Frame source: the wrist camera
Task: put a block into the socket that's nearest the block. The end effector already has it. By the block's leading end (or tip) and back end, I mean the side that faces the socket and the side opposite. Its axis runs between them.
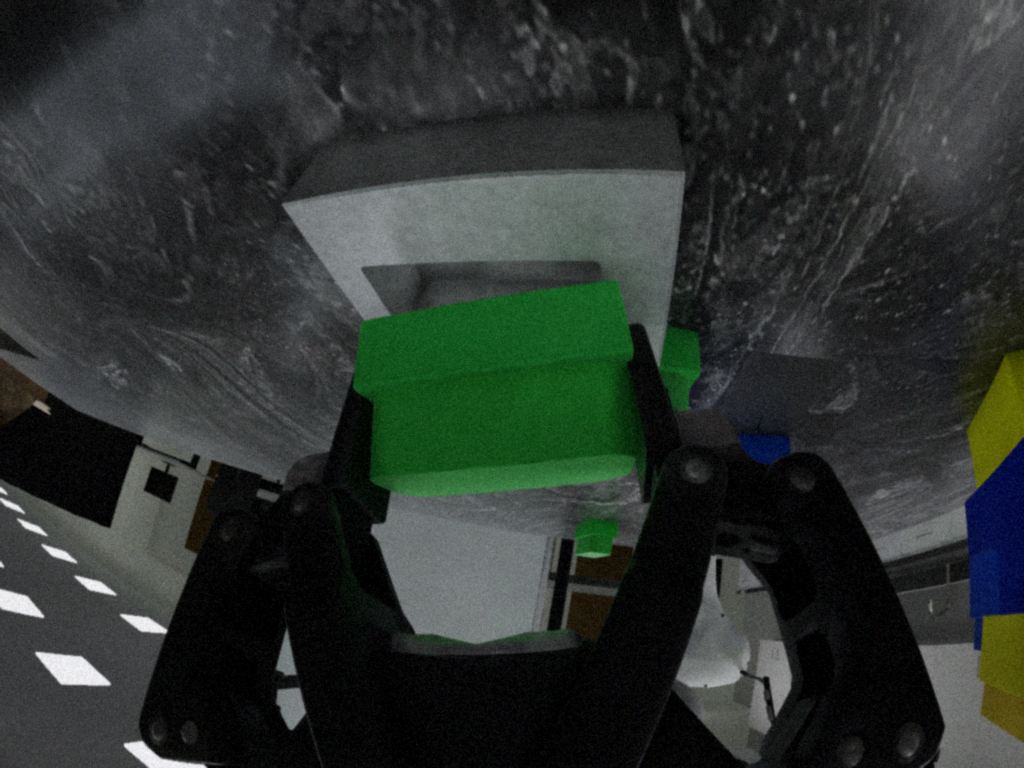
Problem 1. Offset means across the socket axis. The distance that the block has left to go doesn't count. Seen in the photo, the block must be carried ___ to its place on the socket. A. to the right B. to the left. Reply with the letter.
B
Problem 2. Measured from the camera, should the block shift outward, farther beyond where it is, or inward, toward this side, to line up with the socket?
Outward
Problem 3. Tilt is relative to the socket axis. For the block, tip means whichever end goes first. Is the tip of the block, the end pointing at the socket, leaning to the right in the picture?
No
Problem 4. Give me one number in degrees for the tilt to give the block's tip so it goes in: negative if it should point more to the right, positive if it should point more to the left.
-13.5°
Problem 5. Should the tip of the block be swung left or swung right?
It should be swung right.
